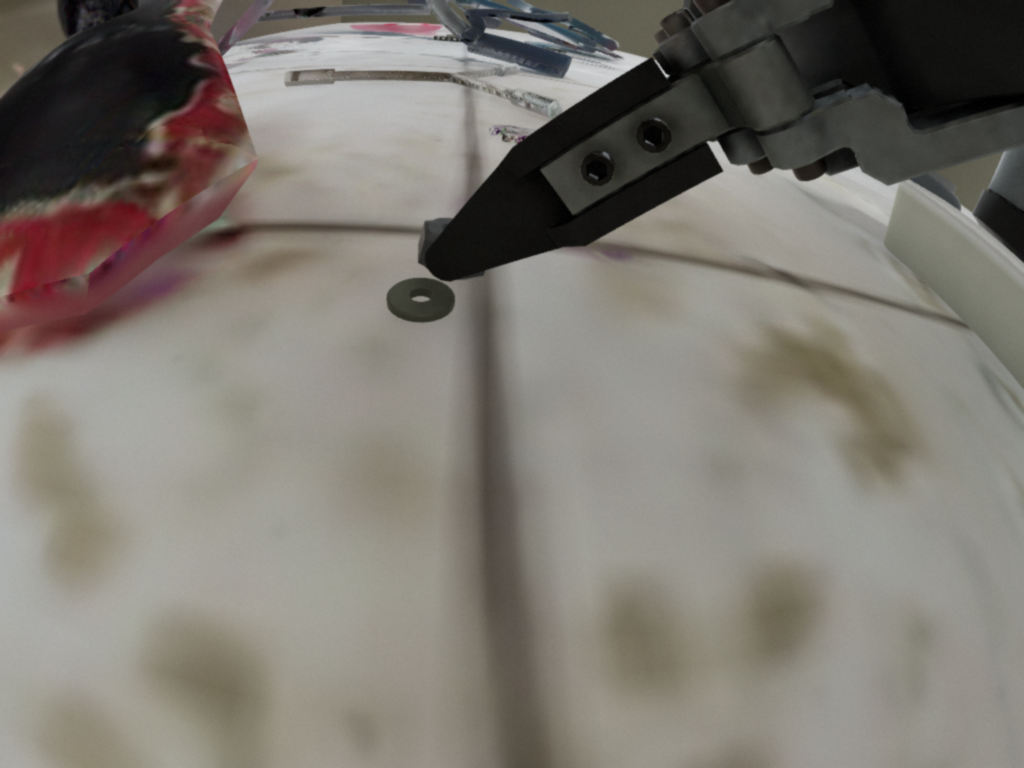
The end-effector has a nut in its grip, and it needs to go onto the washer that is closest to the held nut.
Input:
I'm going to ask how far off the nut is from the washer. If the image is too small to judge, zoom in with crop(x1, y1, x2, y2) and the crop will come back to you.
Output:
crop(330, 170, 560, 400)
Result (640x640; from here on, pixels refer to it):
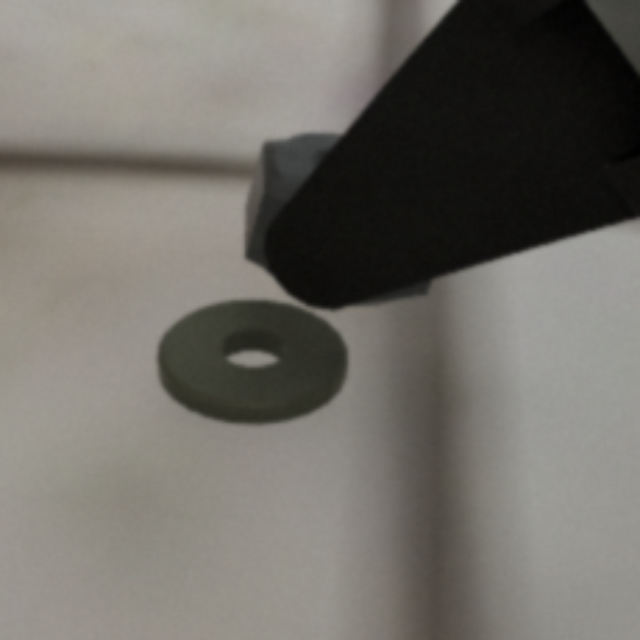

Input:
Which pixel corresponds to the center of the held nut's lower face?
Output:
(331, 257)

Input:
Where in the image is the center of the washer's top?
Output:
(253, 347)

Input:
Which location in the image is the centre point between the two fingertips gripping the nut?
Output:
(311, 245)

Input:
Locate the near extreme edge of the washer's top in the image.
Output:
(248, 404)

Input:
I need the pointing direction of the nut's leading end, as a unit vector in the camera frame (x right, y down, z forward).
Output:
[-0.34, 0.68, 0.65]

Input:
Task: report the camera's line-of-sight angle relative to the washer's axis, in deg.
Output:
56°

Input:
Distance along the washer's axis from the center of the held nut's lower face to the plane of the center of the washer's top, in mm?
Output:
7 mm

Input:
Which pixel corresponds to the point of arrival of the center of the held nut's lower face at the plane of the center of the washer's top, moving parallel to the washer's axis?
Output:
(326, 327)

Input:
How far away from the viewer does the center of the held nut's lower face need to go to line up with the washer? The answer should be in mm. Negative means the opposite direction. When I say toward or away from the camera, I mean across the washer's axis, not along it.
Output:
-4

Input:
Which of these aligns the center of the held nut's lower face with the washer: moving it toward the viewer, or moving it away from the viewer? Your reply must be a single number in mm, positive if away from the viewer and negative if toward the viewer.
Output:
-4

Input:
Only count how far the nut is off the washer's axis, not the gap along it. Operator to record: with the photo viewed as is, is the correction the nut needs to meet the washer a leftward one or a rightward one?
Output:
Leftward

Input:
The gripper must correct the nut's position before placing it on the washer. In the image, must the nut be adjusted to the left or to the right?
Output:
To the left

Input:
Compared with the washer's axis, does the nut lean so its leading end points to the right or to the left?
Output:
Left

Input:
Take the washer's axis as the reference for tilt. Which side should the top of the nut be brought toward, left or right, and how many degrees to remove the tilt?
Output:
Left, 12°
